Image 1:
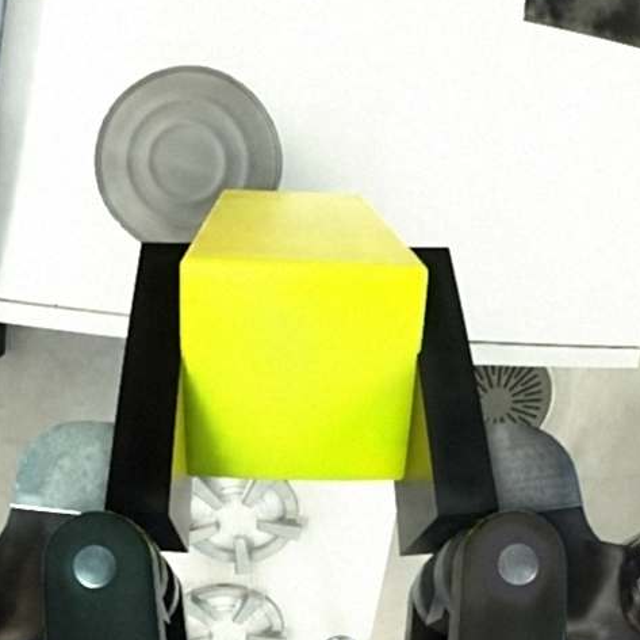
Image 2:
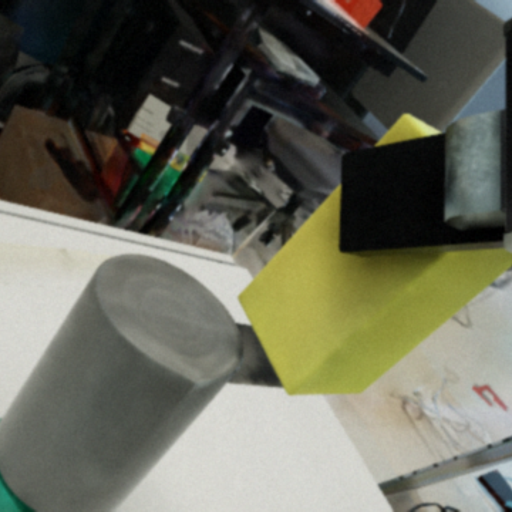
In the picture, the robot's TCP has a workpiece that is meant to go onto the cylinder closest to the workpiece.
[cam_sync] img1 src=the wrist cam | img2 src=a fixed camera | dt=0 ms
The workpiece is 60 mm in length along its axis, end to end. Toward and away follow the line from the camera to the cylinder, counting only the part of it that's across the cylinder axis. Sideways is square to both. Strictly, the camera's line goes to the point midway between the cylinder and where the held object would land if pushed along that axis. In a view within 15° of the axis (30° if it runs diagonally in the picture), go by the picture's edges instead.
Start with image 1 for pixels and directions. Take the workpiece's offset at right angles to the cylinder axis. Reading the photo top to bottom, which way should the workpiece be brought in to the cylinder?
Toward the top
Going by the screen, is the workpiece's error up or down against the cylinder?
The error is down on the screen.
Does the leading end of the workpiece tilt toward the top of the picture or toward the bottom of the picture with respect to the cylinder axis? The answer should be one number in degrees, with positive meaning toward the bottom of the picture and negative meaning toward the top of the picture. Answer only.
-5
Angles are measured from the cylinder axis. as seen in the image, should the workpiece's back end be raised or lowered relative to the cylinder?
it should be raised.
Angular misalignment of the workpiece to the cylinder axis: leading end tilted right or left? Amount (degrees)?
0°
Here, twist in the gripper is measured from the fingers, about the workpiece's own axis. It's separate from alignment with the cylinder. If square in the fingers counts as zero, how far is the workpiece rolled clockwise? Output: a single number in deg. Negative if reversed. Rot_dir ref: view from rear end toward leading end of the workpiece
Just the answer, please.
1
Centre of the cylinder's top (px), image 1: (184, 164)
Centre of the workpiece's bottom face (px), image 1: (290, 260)
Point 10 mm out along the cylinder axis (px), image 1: (177, 165)
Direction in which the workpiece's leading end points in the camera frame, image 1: [0.00, -0.18, 0.98]
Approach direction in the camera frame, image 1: [-0.01, -0.10, 0.99]
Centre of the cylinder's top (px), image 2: (172, 314)
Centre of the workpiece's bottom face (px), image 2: (298, 346)
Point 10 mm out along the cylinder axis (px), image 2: (193, 286)
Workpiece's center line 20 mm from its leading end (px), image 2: (351, 296)
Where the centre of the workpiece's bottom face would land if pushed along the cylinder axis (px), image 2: (272, 375)
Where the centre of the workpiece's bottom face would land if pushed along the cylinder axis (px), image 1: (288, 252)
